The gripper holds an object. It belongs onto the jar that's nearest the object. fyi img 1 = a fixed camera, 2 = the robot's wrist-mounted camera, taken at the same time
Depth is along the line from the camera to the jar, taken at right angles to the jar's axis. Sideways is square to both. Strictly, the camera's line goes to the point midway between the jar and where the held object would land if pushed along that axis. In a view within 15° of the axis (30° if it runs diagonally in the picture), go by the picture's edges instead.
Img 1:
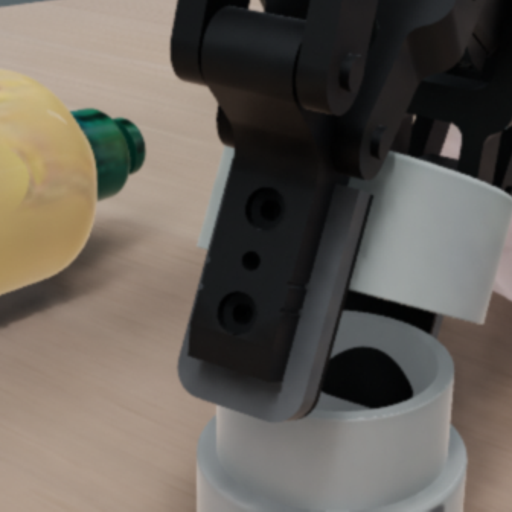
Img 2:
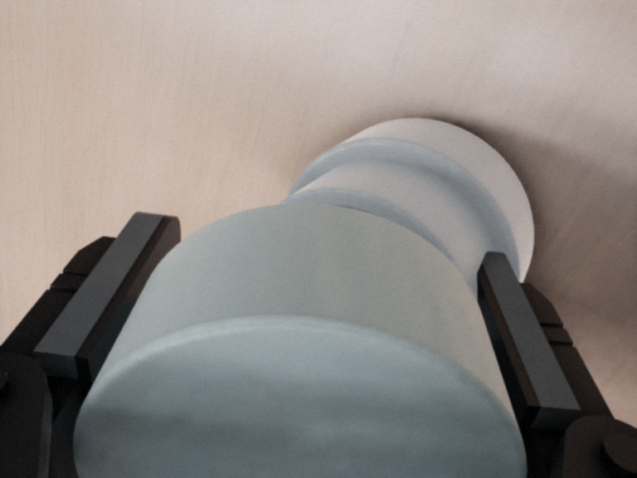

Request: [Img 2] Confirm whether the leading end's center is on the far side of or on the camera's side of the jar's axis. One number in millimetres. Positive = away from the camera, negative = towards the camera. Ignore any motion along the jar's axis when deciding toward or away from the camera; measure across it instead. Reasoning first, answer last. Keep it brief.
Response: Img 2: leading end at [308, 353], jar at [347, 306]
Img 1: leading end at [339, 285], jar at [335, 358]
Let g be the gap along the axis, d the offset away from img 2's camera, and s the offset to the right in img 2
s ≈ 0.3 mm
In img 2 it looks 9.5 mm out along the axis: 0.64 g + 0.77 d = 9.5
In img 1 it looks 13.1 mm out along the axis: 0.89 g - 0.34 d + 0.31 s = 13.1
Solving: g = 14.7 mm, d = 0.1 mm
Final answer: 0.1
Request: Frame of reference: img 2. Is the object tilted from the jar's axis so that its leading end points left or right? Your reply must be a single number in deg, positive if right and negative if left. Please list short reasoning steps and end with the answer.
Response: Leading end at [308, 353]
20 mm back along its center line: [298, 469]
If it were straight, that would be at [231, 442]
The difference has a component of 68.9 px right
At about 8.18 px/mm, that's 68.9 / 8.18 = 8.4 mm
Its rear end leans asin(8.4 / 20) = 25° that way, so its leading end points left
Final answer: -25
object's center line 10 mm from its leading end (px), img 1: [354, 232]
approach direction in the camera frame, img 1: [-0.04, 0.93, 0.36]
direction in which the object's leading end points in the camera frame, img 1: [-0.26, 0.96, -0.03]
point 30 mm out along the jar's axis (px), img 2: [251, 416]
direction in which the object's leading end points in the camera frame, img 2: [0.05, -0.53, 0.84]
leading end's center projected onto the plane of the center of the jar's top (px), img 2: [348, 308]
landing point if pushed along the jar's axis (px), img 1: [336, 358]
